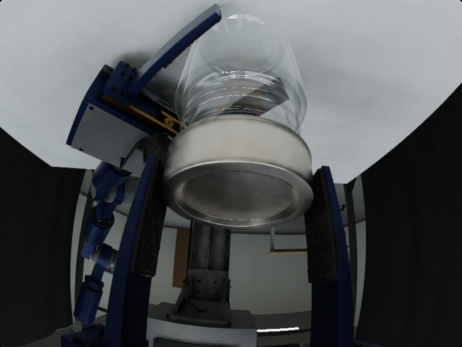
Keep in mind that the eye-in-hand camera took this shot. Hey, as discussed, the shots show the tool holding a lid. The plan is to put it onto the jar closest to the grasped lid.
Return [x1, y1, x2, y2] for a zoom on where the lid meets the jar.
[90, 30, 310, 250]
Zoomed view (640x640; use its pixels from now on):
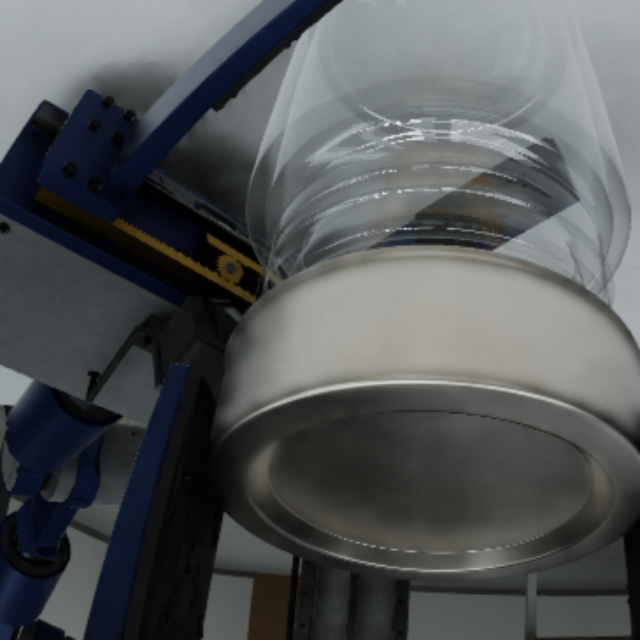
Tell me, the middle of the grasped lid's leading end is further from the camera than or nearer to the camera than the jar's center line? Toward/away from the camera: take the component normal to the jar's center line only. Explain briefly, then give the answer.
Leading end at [433, 407], jar at [434, 344]
Gap along the axis ≈ 9.1 mm
Pushed straight on, it lands at [434, 361]
Its miss has a component of 16.9 px further from the camera
Scale that way ≈ 2.79 px/mm
Offset = 16.9 / 2.79 = 6.1 mm
Answer: further
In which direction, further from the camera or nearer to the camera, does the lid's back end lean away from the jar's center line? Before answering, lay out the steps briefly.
Leading end at [433, 407]
20 mm back along its center line: [428, 512]
If it were straight, that would be at [427, 519]
The difference has a component of 5.2 px nearer to the camera
At about 1.45 px/mm, that's 5.2 / 1.45 = 3.6 mm
Its back end leans asin(3.6 / 20) = 10° that way, so its leading end points further from the camera
Answer: nearer
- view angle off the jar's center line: 59°
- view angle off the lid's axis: 55°
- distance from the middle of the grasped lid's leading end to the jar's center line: 6.1 mm
